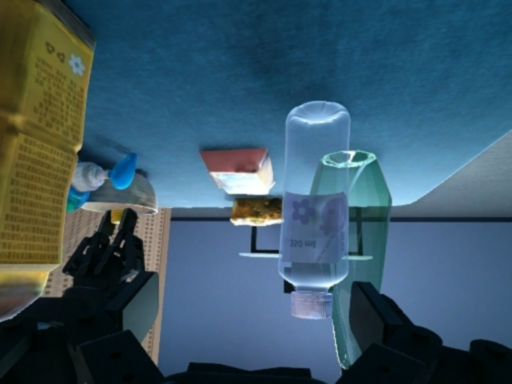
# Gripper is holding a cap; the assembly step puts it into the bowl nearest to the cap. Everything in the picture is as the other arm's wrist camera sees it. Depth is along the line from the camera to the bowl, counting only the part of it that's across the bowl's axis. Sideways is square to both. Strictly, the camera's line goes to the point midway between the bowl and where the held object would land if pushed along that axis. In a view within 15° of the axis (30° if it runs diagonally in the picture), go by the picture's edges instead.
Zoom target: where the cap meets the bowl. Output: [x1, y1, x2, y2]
[30, 120, 200, 290]
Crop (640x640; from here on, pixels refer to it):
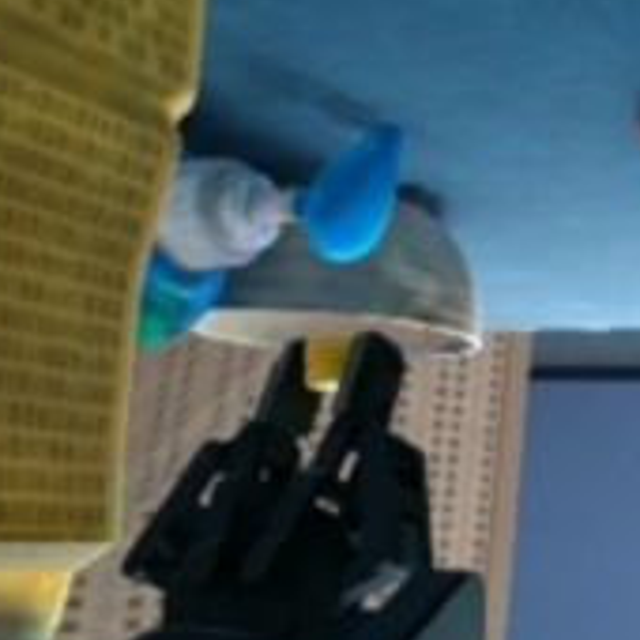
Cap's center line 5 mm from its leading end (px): (347, 354)
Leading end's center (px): (348, 342)

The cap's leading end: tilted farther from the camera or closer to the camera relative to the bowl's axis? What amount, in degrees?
3° farther
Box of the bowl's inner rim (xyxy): [180, 310, 474, 357]

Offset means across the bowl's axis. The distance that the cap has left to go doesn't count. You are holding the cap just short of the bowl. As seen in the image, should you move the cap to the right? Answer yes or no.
No

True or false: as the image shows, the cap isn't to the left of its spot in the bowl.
True
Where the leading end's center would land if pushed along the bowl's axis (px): (348, 339)
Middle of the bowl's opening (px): (333, 336)
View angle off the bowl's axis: 82°
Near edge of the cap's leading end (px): (349, 335)
